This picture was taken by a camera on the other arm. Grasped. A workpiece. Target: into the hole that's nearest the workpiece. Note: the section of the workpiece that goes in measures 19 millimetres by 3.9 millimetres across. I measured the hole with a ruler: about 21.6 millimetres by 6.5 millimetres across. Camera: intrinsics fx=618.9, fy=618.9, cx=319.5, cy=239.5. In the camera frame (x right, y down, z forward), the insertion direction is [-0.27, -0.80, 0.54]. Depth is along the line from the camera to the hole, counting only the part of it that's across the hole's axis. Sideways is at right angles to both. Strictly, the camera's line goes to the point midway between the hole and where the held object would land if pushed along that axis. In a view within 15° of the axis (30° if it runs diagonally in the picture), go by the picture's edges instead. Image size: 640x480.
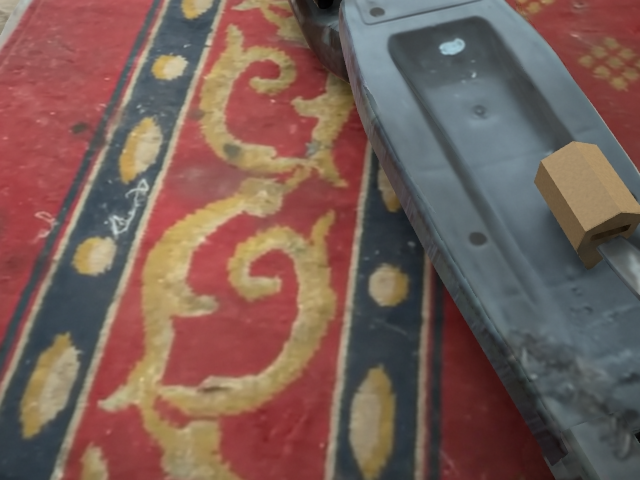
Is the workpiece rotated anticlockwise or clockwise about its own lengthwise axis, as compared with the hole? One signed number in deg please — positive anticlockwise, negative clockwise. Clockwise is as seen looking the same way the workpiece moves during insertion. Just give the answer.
-1

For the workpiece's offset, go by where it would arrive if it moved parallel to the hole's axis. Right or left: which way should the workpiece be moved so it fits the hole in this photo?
right

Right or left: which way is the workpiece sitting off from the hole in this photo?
left

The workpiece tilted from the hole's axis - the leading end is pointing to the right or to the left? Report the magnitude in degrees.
left, 10°

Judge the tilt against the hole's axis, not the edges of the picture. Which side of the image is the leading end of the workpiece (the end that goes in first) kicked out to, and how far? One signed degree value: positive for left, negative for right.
10°
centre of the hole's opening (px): [609, 232]
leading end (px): [608, 241]
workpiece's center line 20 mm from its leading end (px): [637, 270]
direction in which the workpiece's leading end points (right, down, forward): [-0.44, -0.71, 0.54]
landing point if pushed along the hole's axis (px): [604, 235]
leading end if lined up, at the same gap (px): [613, 238]
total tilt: 11°
